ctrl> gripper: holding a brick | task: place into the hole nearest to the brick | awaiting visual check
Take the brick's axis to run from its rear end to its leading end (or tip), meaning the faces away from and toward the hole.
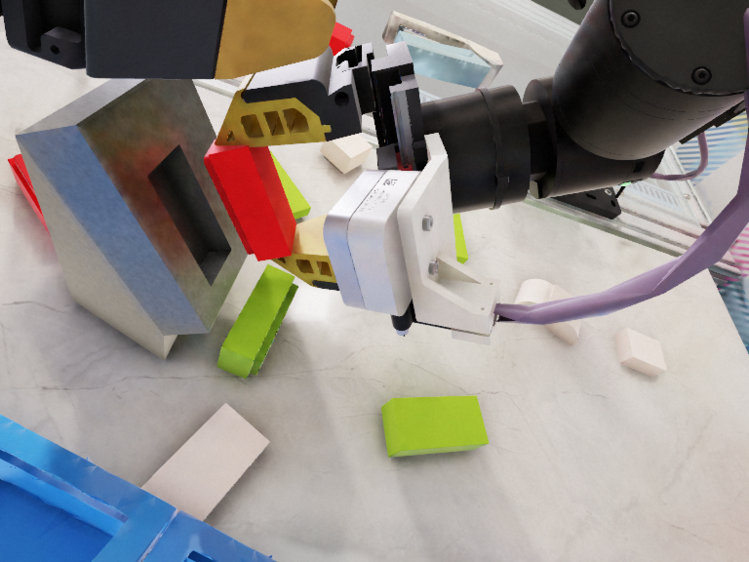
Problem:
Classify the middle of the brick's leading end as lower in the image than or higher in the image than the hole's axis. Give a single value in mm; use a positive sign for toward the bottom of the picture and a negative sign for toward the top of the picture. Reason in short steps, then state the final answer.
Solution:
Leading end at [232, 199], hole at [195, 218]
Gap along the axis ≈ 12.0 mm
Pushed straight in, it lands at [212, 202]
Its miss has a component of 14.3 px toward the top of the picture
Scale that way ≈ 1.96 px/mm
Offset = 14.3 / 1.96 = 7.3 mm
Answer: -7.3
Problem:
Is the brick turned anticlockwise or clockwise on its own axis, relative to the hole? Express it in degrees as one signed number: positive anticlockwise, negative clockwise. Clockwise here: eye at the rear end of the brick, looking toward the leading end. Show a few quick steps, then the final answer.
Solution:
Across its leading end, its midline runs from [208, 148] to [252, 243]
Matched to the hole, that would run from [208, 148] to [252, 243]
So it's rolled about 0°
Answer: 0
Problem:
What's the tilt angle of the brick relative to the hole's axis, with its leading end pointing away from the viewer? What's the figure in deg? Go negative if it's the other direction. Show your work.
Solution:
If it were straight, the brick would be seen about 62° from end-on
It's seen about 69° from end-on
Its rear end leans 69 - 62 = 7° away from the viewer, so its leading end points toward the viewer
Answer: -7
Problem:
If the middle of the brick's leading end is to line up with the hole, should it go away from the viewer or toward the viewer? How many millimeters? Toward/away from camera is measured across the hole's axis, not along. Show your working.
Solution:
Leading end at [232, 199], hole at [195, 218]
Gap along the axis ≈ 12.0 mm
Pushed straight in, it lands at [212, 202]
Its miss has a component of 19.4 px away from the viewer
Scale that way ≈ 1.06 px/mm
Offset = 19.4 / 1.06 = 18.3 mm
Answer: Toward, 18.3 mm
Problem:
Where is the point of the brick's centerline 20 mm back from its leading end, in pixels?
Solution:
[268, 192]
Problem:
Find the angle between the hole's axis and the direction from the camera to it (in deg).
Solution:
58°
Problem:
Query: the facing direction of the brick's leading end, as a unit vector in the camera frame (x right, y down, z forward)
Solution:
[-0.98, 0.17, 0.09]
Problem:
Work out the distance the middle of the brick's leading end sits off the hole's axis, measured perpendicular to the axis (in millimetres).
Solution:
19.7 mm
